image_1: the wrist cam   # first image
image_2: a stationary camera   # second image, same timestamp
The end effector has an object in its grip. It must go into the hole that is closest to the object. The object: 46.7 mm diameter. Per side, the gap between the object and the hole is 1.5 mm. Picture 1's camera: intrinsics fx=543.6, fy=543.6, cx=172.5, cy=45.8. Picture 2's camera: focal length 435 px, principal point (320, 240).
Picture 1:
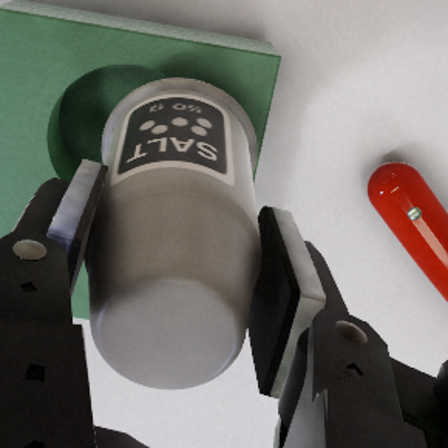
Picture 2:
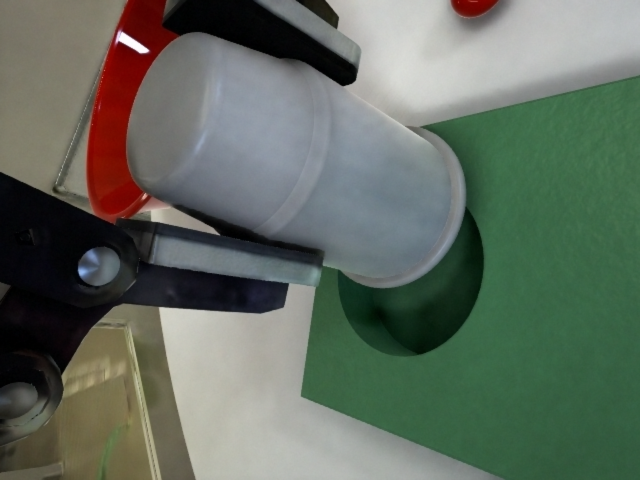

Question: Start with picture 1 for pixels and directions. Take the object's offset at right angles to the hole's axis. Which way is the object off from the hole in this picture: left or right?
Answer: right
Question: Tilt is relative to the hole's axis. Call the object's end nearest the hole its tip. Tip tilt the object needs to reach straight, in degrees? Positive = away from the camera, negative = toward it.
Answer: +6°
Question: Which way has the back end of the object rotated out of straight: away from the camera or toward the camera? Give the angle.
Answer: Away from the camera, 6°
